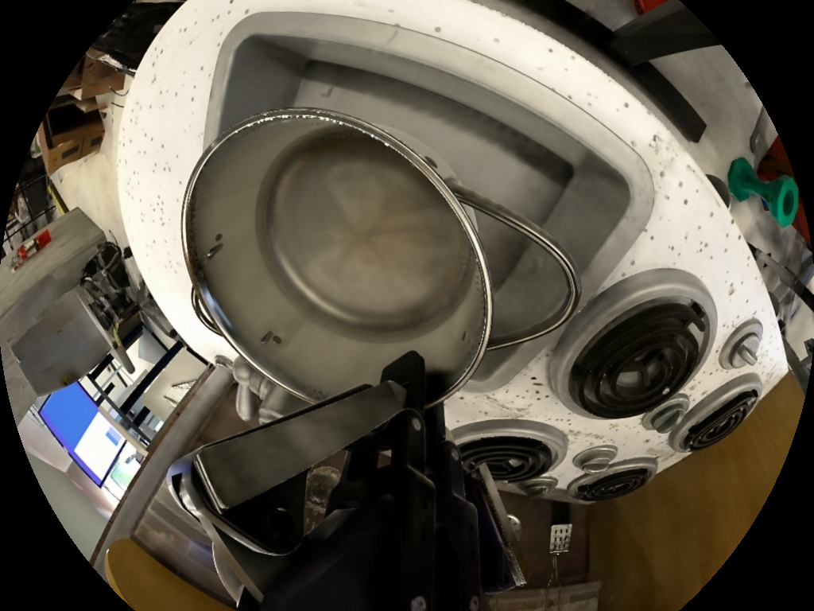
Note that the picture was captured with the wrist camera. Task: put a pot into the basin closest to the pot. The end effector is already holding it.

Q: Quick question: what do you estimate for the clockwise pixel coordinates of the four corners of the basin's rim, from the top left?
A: (237, 34), (640, 192), (481, 385), (212, 255)

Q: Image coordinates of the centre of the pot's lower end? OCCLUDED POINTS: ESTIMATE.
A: (362, 237)

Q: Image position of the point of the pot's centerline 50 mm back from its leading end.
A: (314, 289)

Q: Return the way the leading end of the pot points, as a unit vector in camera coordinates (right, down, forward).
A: [0.24, -0.58, 0.78]

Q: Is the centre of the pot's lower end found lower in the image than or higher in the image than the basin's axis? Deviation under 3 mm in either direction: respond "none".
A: lower

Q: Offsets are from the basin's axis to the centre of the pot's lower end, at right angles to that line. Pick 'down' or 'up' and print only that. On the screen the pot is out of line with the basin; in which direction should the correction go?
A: up

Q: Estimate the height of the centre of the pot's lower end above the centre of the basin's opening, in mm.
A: 3 mm

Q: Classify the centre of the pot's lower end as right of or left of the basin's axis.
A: left

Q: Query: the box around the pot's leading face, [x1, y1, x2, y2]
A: [281, 136, 463, 317]

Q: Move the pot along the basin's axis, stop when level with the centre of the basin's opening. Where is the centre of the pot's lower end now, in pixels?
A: (365, 235)

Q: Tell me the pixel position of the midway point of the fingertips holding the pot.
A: (414, 372)

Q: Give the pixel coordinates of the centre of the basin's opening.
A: (367, 214)

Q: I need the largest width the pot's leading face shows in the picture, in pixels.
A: 192 px

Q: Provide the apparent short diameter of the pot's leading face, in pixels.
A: 169 px
